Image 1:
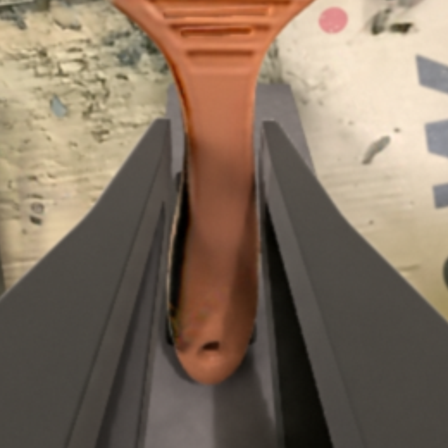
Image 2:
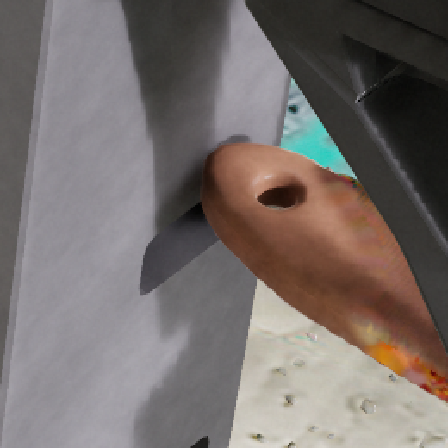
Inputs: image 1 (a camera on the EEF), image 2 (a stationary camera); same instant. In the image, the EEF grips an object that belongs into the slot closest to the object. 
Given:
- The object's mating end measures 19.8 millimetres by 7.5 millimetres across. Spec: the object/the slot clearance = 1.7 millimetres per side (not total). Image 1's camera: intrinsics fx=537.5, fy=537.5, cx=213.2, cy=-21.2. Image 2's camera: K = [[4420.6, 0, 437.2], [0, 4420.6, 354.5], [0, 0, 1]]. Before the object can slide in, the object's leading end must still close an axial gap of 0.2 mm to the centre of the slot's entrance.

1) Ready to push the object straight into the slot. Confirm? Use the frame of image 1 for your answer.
No. Roll the object 5 degrees clockwise, as seen from its back end. Move the object 0.0118 m away from the camera. Then push it straight in.

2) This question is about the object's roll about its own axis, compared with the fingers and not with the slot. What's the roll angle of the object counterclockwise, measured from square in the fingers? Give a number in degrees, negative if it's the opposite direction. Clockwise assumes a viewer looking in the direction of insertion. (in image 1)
7

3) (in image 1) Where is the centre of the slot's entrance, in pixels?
[210, 324]

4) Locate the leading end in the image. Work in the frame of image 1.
[210, 371]

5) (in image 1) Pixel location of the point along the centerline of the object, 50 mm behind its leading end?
[213, 200]

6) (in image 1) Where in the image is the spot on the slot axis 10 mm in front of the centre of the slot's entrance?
[211, 296]

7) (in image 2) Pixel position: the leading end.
[209, 164]

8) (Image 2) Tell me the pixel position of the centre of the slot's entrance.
[196, 230]

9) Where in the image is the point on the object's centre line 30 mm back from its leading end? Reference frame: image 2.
[389, 283]

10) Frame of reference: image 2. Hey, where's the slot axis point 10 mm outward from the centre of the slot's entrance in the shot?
[255, 268]

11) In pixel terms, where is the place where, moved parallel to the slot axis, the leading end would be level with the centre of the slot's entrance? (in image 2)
[208, 164]

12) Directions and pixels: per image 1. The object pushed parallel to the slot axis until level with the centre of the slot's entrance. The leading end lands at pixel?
[210, 372]
